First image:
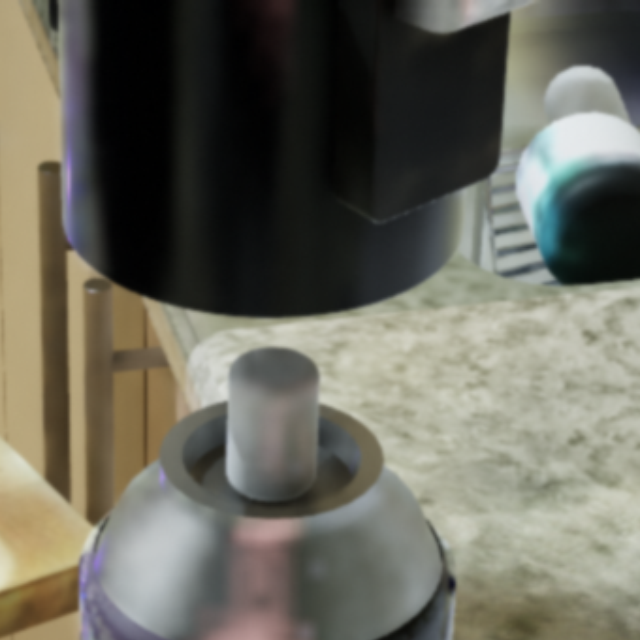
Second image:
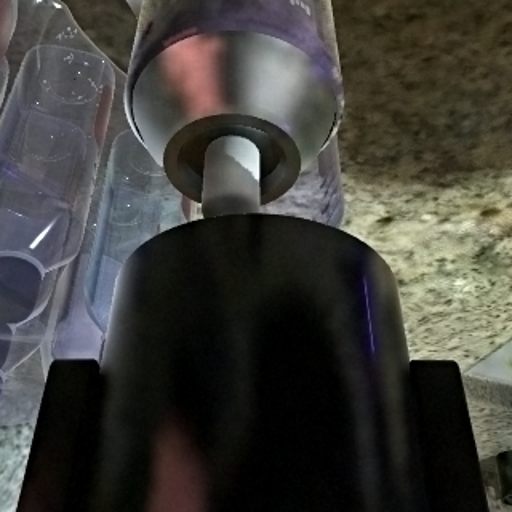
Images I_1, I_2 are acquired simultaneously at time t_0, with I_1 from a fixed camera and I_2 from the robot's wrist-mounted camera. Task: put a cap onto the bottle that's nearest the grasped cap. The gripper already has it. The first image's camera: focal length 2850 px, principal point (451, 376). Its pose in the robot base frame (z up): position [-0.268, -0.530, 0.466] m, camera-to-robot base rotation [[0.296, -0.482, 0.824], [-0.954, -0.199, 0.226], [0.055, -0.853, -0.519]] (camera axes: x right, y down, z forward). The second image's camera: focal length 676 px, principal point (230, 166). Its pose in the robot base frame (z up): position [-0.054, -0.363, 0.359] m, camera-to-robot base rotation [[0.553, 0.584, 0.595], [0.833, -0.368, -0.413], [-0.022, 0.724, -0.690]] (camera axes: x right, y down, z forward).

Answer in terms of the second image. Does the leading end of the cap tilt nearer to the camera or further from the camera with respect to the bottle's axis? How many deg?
1° further
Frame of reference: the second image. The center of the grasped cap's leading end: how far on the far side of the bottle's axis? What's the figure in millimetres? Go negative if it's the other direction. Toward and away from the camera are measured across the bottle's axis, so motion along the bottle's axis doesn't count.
1.5
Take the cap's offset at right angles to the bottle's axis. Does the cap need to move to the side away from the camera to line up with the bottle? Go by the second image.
No
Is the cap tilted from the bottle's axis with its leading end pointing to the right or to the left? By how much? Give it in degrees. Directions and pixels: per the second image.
0°
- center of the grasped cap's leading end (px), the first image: (264, 215)
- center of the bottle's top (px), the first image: (274, 365)
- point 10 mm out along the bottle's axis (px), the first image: (275, 299)
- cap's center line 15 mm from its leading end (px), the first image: (266, 111)
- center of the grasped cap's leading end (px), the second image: (255, 303)
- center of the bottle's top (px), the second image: (230, 215)
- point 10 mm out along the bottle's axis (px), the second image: (229, 255)
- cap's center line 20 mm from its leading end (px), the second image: (254, 408)
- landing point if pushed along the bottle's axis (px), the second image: (254, 219)
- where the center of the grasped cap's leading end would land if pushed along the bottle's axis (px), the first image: (261, 346)
